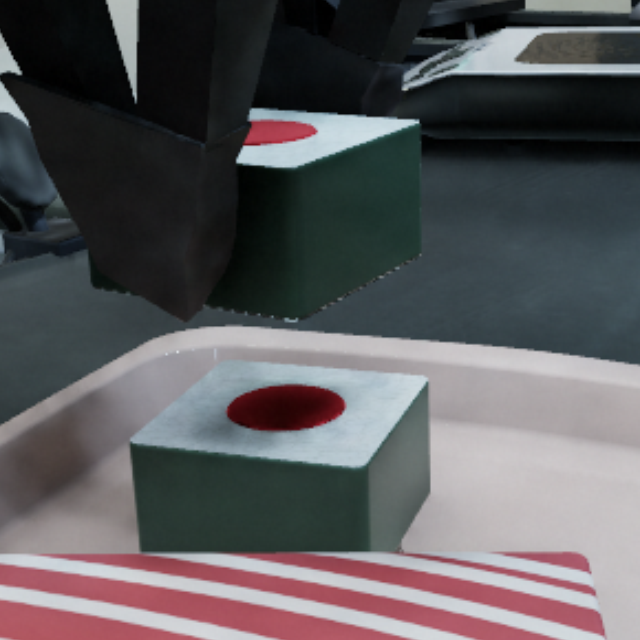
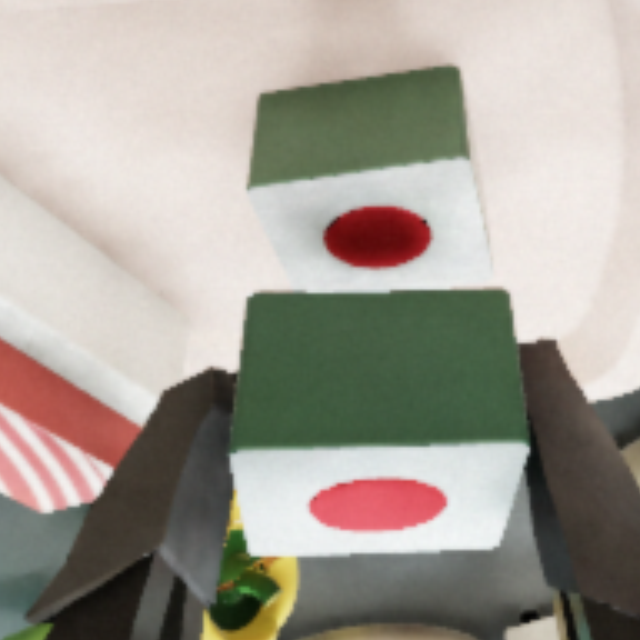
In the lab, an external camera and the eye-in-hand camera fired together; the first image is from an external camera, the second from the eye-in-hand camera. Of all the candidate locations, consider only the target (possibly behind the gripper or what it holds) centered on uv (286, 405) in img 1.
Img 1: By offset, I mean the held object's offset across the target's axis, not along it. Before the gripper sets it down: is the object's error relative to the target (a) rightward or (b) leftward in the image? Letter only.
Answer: b
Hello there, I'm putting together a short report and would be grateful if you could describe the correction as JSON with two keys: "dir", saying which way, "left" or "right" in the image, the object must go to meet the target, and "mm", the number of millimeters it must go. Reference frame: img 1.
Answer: {"dir": "right", "mm": 3}
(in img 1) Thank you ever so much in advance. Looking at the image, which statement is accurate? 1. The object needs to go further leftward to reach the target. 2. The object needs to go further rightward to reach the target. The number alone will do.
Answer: 2
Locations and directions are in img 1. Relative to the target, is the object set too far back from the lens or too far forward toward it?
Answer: Too far back from the lens, 1 mm.
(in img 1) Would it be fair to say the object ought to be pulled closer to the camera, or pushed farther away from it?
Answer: pulled
